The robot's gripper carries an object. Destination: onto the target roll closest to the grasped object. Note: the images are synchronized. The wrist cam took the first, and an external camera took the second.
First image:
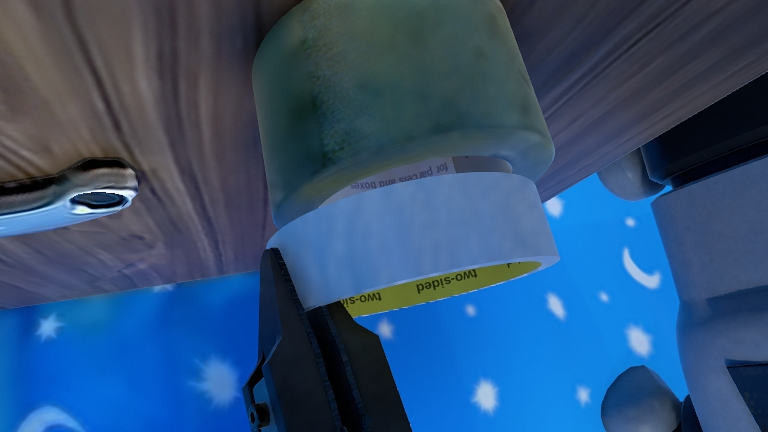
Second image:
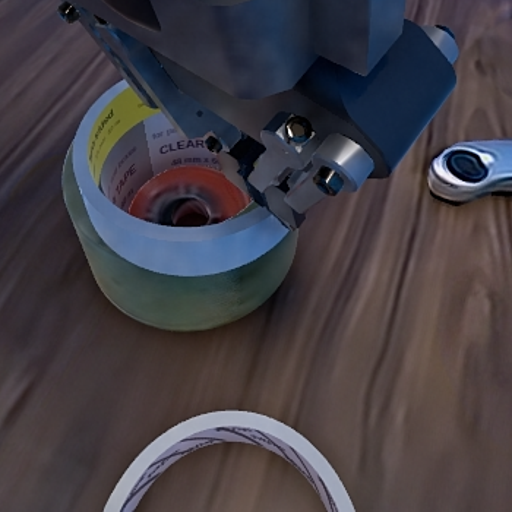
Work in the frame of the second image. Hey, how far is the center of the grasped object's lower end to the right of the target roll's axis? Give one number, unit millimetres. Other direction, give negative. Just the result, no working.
4.4

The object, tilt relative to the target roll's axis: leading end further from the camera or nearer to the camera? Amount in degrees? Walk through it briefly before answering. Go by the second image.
Leading end at (197, 173)
20 mm back along its center line: (194, 142)
If it were straight, that would be at (194, 142)
The difference has a component of 0.1 px nearer to the camera
At about 1.87 px/mm, that's 0.1 / 1.87 = 0.1 mm
Its tail end leans asin(0.1 / 20) = 0° that way
Final answer: 0 degrees

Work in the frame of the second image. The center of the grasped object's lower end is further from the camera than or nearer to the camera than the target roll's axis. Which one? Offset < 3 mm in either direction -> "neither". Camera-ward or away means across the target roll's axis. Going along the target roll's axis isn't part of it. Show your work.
The second image: leading end at (197, 173), target roll at (186, 155)
The first image: leading end at (402, 228), target roll at (414, 201)
Let g be the gap along the axis, d the offset away from the second image's camera, and s the offset to the right in the second image
s ≈ 4.4 mm
In the second image it looks -8.1 mm out along the axis: 0.64 g + 0.77 d - 0.01 s = -8.1
In the first image it looks 8.4 mm out along the axis: 0.96 g + 0.29 d + 0.03 s = 8.4
Solving: g = 15.7 mm, d = -23.5 mm
Final answer: Nearer
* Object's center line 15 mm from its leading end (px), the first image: (411, 269)
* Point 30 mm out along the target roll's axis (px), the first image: (431, 271)
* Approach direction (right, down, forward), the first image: [-0.21, -0.94, 0.28]
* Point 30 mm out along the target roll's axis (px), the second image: (181, 112)
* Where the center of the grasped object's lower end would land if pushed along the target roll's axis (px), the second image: (199, 194)
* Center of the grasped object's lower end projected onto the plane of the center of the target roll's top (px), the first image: (392, 188)
